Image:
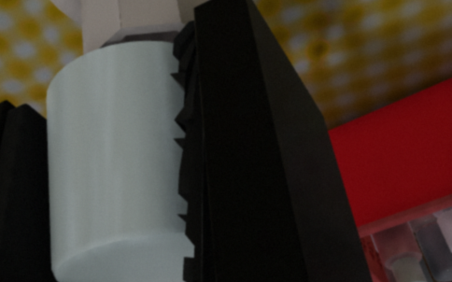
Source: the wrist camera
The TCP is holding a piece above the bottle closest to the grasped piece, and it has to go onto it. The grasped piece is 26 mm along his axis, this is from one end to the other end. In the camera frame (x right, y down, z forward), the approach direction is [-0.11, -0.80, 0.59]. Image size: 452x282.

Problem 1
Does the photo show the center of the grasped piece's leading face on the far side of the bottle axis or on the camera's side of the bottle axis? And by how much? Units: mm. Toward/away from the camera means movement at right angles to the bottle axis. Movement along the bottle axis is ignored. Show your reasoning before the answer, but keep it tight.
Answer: Leading end at [136, 94], bottle at [152, 74]
Gap along the axis ≈ 1.9 mm
Pushed straight on, it lands at [135, 85]
Its miss has a component of 8.3 px away from the camera
Scale that way ≈ 4.62 px/mm
Offset = 8.3 / 4.62 = 1.8 mm
Answer: Far side, 1.8 mm

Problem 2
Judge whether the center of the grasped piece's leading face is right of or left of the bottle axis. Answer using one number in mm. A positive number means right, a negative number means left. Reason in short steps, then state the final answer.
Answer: Leading end at [136, 94], bottle at [152, 74]
Gap along the axis ≈ 1.9 mm
Pushed straight on, it lands at [135, 85]
Its miss has a component of 19.0 px left
Scale that way ≈ 6.83 px/mm
Offset = 19.0 / 6.83 = 2.8 mm
Answer: -2.8

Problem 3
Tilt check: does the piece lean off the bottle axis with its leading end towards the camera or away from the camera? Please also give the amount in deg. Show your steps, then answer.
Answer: If it were straight, the piece would be seen about 49° from end-on
It's seen about 57° from end-on
Its rear end leans 57 - 49 = 8° away from the camera, so its leading end points towards the camera
Answer: Towards, 8°

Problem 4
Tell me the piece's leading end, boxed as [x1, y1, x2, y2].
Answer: [46, 38, 223, 137]

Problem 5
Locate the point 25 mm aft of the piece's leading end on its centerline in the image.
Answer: [156, 262]

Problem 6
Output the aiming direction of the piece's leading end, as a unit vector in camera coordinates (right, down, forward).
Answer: [-0.12, -0.87, 0.48]

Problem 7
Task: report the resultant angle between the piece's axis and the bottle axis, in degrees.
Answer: 8°
